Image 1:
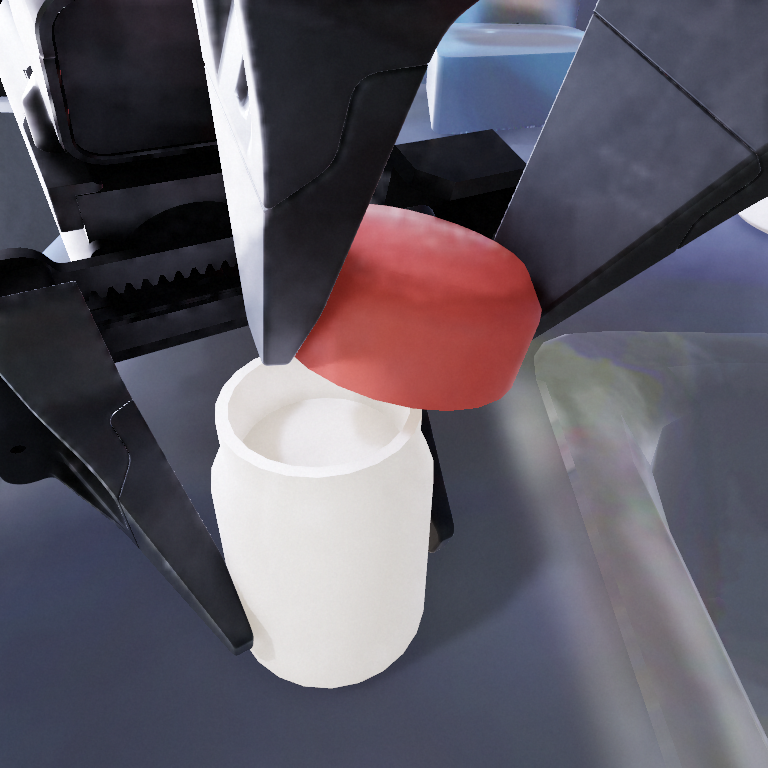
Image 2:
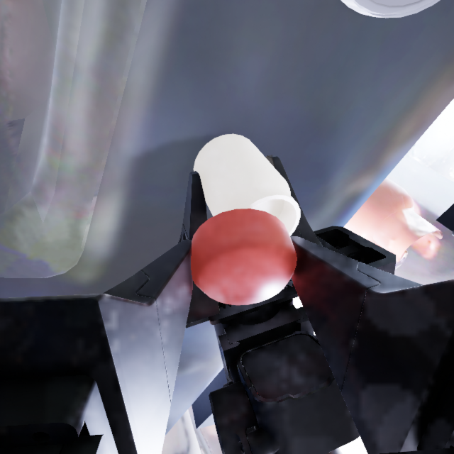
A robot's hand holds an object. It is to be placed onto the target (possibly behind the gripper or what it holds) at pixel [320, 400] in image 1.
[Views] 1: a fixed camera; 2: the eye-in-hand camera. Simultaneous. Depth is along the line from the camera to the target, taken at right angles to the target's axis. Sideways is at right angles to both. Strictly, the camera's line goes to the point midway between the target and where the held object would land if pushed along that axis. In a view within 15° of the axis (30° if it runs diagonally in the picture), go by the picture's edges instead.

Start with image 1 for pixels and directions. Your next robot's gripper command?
Tilt the object's back end 13° left and 6° to the near side, pivoting on its leading end. Move the object 12.8 mm left and 8.3 mm to the near side. Then push it straight on.
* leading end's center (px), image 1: (396, 337)
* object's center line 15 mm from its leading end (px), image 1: (420, 254)
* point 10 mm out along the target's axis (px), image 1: (317, 350)
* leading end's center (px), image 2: (240, 247)
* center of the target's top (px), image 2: (266, 226)
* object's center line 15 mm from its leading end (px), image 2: (244, 276)
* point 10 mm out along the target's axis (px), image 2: (276, 241)
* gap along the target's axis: 6.9 mm
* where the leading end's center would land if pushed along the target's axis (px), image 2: (235, 237)
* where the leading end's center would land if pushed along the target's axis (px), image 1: (394, 369)
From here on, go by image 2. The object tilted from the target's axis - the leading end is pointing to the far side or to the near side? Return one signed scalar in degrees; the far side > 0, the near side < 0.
+6
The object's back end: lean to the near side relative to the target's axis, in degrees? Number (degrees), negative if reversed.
+6
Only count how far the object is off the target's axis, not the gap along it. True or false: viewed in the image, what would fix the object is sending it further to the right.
True
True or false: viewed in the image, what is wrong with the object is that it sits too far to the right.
False
